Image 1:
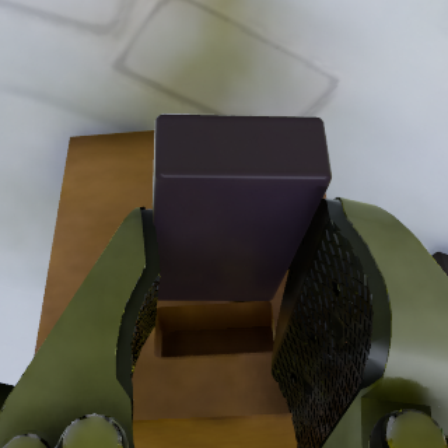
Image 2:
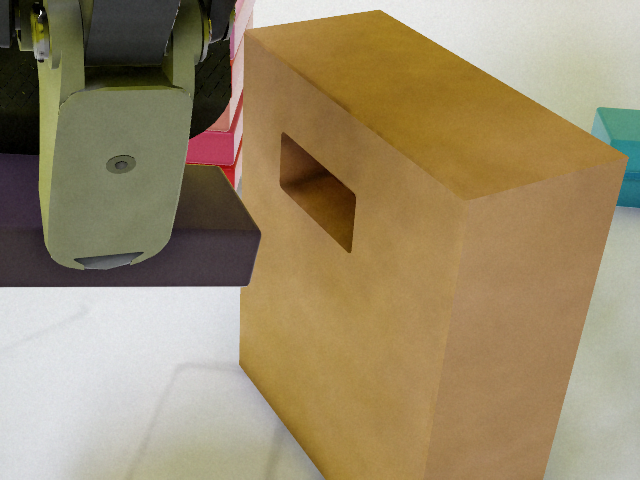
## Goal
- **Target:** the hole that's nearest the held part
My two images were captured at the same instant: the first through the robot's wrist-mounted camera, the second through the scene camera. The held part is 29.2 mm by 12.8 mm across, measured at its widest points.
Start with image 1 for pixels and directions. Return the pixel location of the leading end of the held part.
(211, 276)
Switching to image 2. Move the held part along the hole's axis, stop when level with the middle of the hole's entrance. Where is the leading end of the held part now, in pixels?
(312, 204)
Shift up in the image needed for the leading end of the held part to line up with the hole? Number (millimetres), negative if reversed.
2.8
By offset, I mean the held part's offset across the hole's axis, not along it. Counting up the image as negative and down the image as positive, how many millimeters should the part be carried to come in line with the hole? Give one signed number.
-2.8 mm
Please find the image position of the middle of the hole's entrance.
(315, 190)
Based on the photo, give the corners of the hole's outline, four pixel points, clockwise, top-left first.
(281, 129), (356, 195), (351, 255), (279, 186)
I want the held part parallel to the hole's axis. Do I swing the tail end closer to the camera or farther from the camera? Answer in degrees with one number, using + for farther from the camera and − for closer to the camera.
-1
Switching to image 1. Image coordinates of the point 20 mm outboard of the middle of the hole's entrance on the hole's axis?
(207, 286)
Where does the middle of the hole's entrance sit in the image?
(214, 328)
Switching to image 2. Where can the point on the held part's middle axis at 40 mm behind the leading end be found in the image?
(33, 218)
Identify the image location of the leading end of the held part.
(235, 223)
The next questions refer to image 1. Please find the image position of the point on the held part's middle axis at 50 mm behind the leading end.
(236, 173)
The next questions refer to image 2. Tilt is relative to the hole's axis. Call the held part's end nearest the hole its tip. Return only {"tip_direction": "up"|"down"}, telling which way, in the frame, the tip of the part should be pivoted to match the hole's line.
{"tip_direction": "up"}
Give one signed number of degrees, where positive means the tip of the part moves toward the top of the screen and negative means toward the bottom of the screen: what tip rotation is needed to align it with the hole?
15
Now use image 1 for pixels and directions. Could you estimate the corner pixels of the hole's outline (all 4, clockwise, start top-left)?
(155, 307), (271, 300), (277, 351), (153, 357)
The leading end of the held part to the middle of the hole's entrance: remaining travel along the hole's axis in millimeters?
18.0 mm
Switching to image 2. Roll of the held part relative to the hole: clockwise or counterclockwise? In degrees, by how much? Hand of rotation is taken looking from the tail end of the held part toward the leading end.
0°
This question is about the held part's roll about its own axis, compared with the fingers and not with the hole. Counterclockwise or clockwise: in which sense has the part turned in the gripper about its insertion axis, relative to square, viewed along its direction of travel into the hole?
Counterclockwise
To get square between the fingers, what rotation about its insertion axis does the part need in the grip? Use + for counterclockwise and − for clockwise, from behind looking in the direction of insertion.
-2°
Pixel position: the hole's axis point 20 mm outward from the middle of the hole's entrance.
(228, 211)
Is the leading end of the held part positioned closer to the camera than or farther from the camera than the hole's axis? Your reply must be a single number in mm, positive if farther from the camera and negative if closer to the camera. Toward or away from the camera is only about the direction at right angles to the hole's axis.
2.8
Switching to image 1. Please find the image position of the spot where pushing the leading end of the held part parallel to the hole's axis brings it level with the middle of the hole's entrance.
(216, 314)
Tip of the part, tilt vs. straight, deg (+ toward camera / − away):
-13°
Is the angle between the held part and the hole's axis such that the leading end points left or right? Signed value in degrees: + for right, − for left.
-8
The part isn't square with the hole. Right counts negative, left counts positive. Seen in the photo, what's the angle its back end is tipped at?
-8°
